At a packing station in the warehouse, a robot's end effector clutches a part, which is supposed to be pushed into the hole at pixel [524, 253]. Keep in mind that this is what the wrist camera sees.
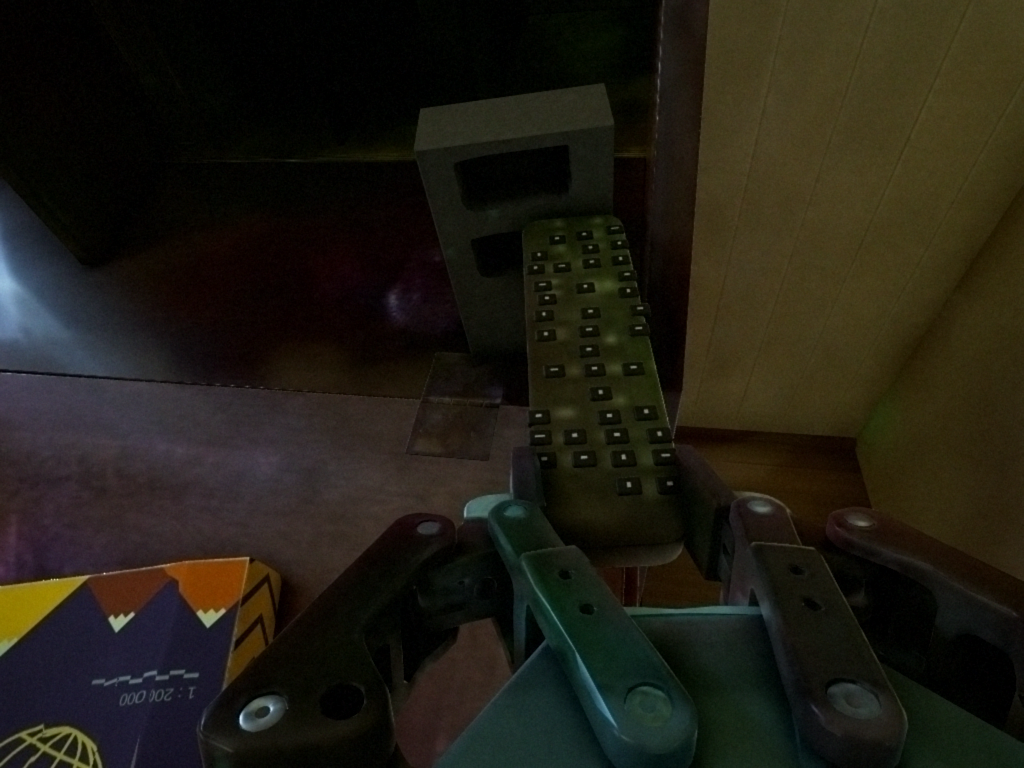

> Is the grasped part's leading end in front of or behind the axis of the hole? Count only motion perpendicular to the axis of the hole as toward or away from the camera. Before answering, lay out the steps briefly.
Leading end at [570, 233], hole at [524, 253]
Gap along the axis ≈ 2.1 mm
Pushed straight in, it lands at [570, 230]
Its miss has a component of 17.3 px toward the viewer
Scale that way ≈ 1.86 px/mm
Offset = 17.3 / 1.86 = 9.3 mm
So: in front
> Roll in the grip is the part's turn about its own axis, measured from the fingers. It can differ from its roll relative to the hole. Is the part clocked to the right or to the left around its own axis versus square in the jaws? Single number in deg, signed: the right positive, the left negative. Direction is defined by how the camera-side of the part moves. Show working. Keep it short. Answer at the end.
Across its leading end, its midline runs from [530, 237] to [611, 230]
Square in the fingers, that would run from [530, 233] to [611, 234]
So it's rolled about 7° to the left
So: -7
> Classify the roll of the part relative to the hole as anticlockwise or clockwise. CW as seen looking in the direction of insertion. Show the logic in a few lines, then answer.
Across its leading end, its midline runs from [530, 237] to [611, 230]
Matched to the hole, that would run from [530, 238] to [611, 229]
So it's rolled about 2° clockwise
So: clockwise
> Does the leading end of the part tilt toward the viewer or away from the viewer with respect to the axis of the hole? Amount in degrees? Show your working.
Leading end at [570, 233]
50 mm back along its center line: [581, 316]
If it were straight, that would be at [581, 317]
The difference has a component of 1.5 px toward the viewer
At about 1.9 px/mm, that's 1.5 / 1.9 = 0.8 mm
Its rear end leans asin(0.8 / 50) = 1° that way, so its leading end points away from the viewer
So: away, 1°
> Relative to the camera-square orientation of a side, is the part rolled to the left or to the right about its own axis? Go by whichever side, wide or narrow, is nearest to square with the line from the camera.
right
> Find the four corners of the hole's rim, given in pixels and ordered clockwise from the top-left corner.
[469, 236], [574, 224], [576, 268], [479, 279]
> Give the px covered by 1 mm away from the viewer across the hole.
1.8
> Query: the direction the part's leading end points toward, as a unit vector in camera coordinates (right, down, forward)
[-0.02, -0.78, 0.63]
